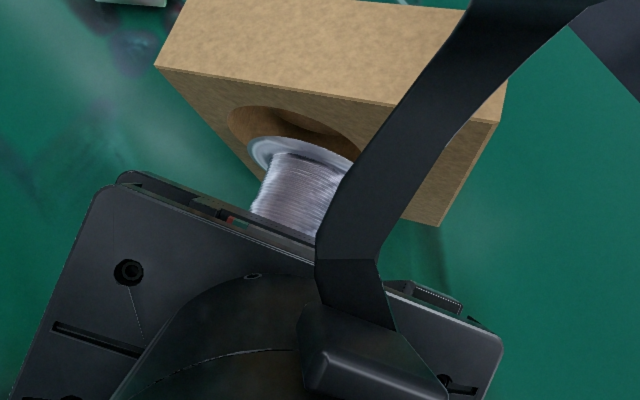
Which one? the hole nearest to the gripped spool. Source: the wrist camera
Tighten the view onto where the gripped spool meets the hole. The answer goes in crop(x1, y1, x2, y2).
crop(190, 10, 510, 330)
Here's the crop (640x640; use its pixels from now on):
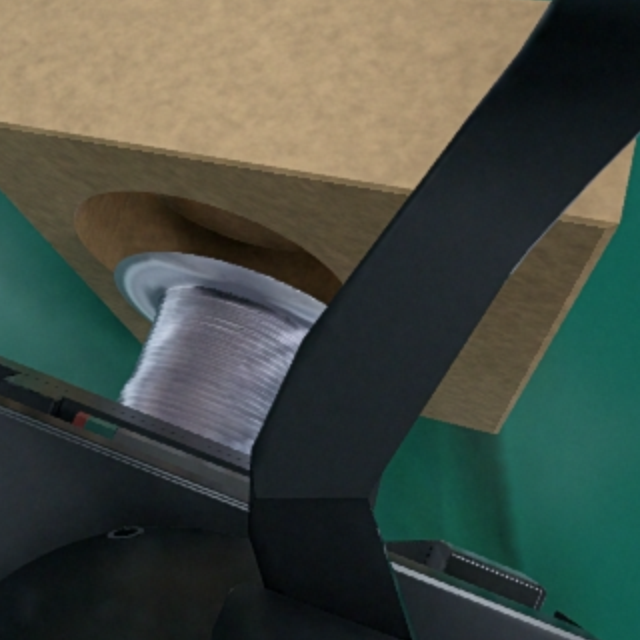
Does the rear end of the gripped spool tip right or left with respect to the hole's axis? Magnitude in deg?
3° left
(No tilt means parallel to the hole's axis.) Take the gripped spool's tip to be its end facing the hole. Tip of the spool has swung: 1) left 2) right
2
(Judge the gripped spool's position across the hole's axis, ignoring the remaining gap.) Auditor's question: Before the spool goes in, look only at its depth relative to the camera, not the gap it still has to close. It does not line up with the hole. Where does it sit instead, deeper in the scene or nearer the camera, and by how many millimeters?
Deeper in the scene, 7 mm
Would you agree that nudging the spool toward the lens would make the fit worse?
No
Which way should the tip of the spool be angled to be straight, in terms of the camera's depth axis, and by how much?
Toward the camera, 2°
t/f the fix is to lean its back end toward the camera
false
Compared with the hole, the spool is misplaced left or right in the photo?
Right
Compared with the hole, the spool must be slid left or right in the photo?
Left
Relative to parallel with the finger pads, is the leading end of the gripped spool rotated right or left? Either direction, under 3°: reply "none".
none
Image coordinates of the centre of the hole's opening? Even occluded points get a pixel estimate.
(211, 273)
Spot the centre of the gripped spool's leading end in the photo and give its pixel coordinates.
(244, 324)
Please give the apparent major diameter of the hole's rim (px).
293
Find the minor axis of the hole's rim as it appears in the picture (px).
108
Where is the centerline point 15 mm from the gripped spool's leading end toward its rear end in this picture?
(222, 379)
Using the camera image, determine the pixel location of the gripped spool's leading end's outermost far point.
(227, 360)
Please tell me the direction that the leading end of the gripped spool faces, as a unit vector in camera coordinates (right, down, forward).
[0.34, -0.90, 0.28]
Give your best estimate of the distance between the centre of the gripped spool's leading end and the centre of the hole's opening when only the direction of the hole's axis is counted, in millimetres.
7
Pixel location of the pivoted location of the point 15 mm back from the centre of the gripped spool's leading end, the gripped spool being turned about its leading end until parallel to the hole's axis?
(225, 380)
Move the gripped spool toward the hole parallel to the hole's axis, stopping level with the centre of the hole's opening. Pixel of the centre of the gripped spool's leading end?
(253, 299)
